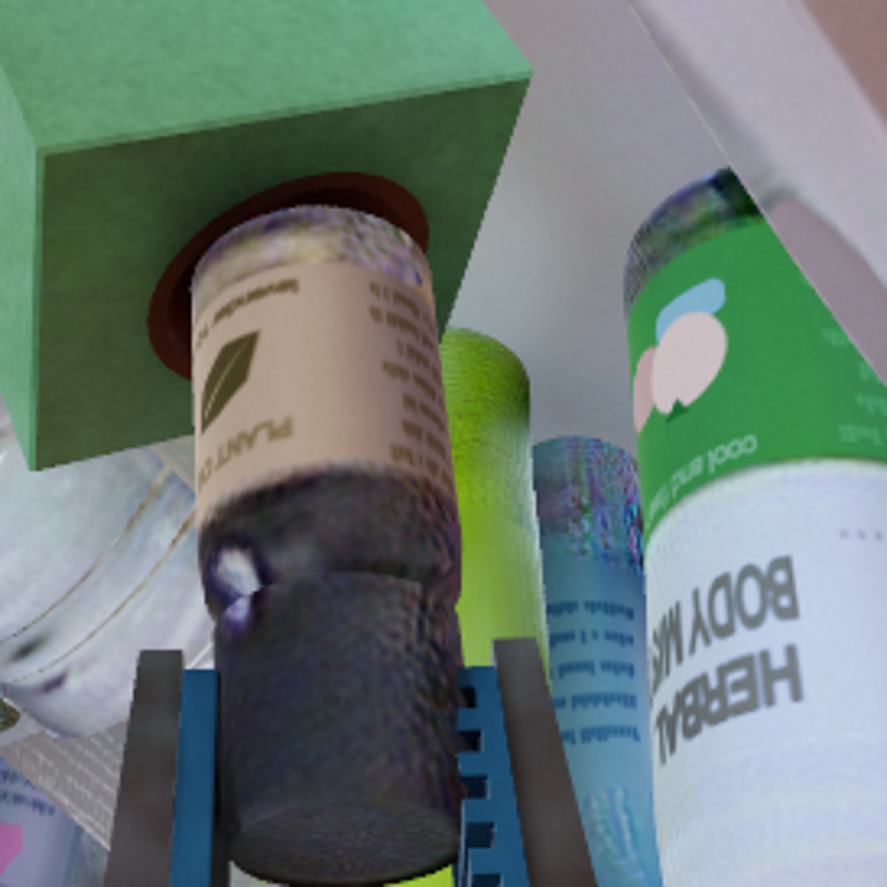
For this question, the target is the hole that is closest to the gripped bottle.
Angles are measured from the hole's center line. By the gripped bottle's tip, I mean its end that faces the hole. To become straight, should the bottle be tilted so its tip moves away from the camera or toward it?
It should be tilted so its tip moves toward the camera.
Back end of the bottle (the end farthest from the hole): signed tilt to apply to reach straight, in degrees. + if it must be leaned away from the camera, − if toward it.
8°
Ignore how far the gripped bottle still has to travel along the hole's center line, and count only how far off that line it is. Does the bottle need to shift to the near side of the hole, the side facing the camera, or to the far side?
far
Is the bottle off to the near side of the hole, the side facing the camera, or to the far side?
near
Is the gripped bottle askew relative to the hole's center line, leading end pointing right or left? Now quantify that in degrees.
18° right
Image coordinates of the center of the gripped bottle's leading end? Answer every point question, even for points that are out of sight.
[310, 279]
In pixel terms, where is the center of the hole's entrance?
[291, 286]
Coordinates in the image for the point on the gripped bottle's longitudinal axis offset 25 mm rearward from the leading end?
[325, 485]
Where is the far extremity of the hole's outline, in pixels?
[326, 349]
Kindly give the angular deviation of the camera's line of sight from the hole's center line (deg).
54
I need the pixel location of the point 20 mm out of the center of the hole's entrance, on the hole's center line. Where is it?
[366, 426]
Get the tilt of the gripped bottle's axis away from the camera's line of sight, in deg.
49
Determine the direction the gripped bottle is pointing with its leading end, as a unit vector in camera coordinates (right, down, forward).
[-0.04, -0.77, 0.64]
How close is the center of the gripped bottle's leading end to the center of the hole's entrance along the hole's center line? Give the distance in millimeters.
6.4 mm
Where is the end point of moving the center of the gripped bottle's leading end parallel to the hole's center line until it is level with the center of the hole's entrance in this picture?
[286, 235]
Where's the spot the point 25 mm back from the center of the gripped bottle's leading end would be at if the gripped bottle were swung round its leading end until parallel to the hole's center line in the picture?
[415, 471]
